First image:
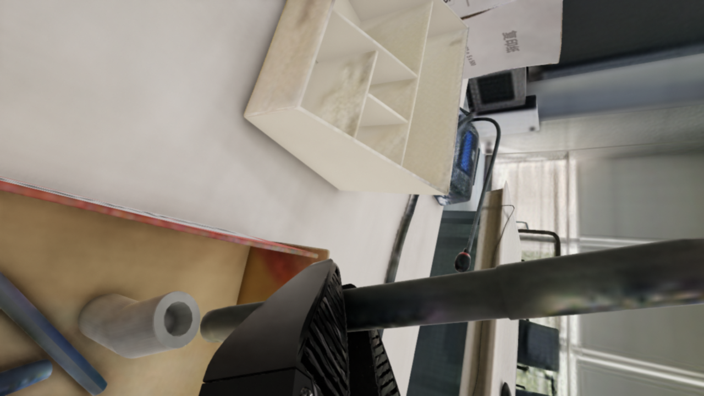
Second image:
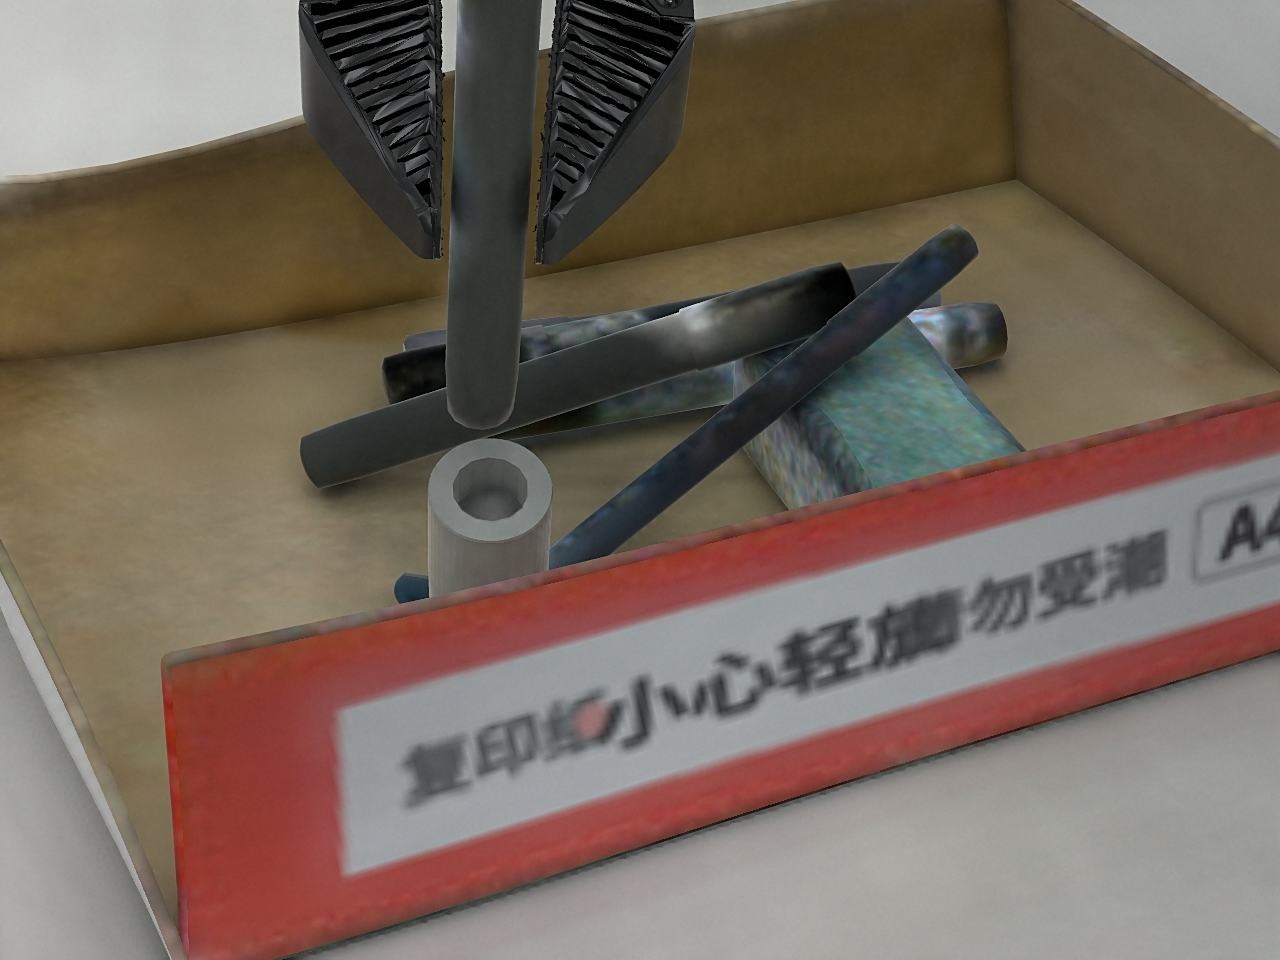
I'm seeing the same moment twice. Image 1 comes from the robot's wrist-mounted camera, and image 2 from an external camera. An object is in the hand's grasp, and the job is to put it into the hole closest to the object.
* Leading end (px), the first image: [210, 326]
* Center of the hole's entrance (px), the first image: [178, 318]
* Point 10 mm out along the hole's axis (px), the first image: [194, 314]
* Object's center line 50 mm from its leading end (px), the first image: [304, 315]
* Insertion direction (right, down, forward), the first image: [-0.91, 0.31, 0.30]
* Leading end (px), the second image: [479, 409]
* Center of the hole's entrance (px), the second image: [490, 489]
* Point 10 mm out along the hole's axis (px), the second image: [491, 462]
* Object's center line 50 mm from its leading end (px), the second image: [488, 234]
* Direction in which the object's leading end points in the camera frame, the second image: [-0.08, 0.64, 0.76]
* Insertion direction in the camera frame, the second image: [-0.06, 0.55, 0.83]
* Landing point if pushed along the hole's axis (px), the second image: [478, 463]
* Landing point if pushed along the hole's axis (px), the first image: [177, 334]
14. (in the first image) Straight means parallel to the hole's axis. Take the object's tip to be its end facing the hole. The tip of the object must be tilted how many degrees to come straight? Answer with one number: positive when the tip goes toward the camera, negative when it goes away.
+4.4°
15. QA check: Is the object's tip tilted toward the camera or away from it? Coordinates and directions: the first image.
The tip is tilted 4.4° away from the camera.
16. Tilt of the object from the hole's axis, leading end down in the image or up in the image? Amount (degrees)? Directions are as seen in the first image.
Up, 4.8 degrees
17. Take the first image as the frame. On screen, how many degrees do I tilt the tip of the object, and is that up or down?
4.8°, down
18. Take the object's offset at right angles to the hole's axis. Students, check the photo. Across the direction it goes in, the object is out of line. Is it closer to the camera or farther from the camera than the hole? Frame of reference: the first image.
Closer
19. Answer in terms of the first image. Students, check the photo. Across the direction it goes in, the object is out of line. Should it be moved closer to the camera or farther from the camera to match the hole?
Farther
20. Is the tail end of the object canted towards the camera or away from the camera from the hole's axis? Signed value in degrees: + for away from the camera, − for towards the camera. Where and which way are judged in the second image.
6.5
